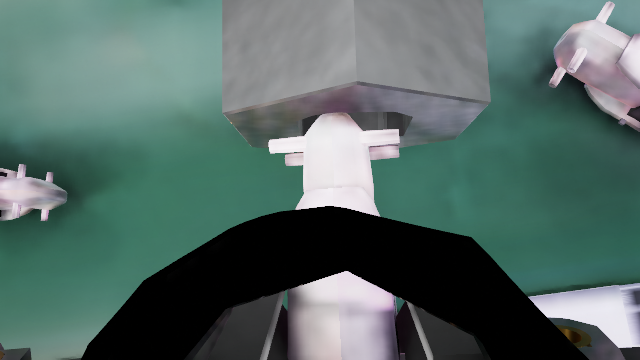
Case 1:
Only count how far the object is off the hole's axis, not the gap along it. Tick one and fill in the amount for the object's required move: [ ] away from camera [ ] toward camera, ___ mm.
Away from camera, 19.4 mm
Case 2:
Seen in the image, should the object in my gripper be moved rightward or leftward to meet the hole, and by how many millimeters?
Rightward, 4.6 mm
